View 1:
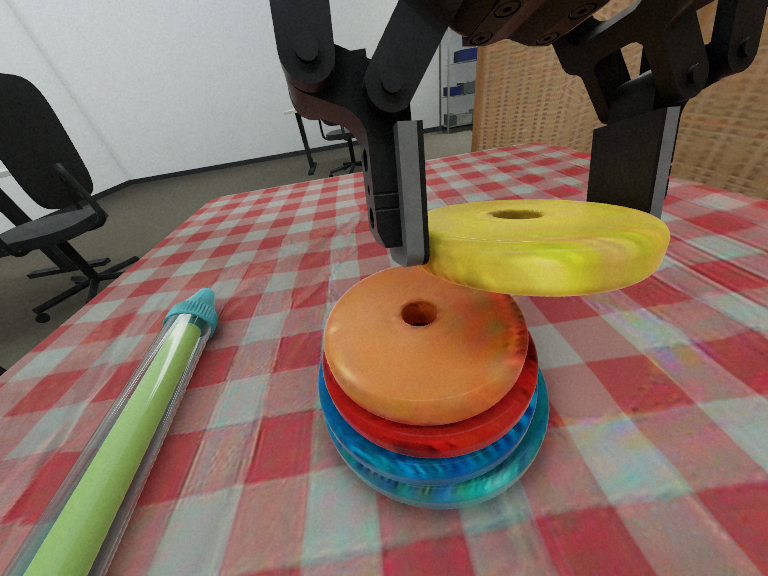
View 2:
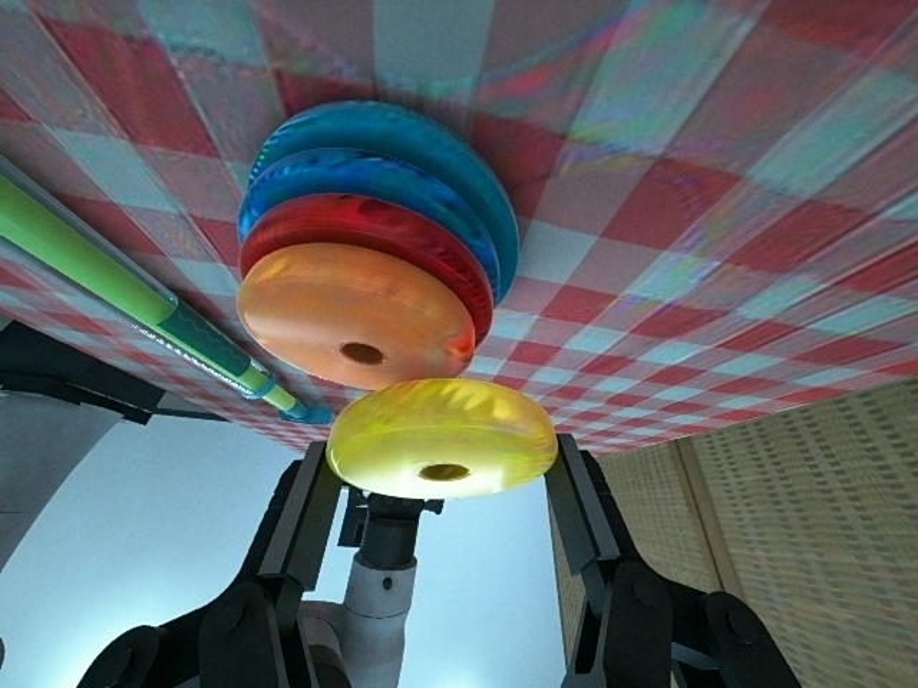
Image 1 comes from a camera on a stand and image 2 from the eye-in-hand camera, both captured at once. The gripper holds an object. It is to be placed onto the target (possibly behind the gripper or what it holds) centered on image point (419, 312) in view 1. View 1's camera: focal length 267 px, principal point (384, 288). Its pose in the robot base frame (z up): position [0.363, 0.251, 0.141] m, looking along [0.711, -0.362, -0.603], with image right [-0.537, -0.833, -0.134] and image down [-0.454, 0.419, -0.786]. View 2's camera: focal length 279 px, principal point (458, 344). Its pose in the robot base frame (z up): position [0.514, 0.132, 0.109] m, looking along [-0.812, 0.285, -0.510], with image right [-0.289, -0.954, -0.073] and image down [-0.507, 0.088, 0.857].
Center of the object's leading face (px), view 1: (512, 253)
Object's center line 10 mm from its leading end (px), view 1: (515, 226)
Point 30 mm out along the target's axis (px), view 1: (414, 253)
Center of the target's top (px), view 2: (362, 354)
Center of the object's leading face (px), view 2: (444, 432)
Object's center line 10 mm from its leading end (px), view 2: (444, 460)
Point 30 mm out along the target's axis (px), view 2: (341, 431)
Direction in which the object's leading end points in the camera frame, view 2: [-0.04, -0.74, 0.67]
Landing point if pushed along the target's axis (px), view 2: (450, 371)
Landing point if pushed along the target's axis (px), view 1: (503, 304)
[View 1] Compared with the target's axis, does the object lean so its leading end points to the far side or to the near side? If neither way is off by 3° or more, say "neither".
Near side
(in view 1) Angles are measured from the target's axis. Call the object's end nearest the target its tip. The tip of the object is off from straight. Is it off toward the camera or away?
toward
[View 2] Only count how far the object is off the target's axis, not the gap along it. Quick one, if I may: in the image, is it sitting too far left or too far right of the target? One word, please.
right
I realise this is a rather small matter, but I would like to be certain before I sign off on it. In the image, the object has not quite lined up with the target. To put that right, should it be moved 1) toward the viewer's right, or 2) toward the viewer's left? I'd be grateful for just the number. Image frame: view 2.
2
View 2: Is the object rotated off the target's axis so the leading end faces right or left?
Left
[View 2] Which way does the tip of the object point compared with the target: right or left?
Left
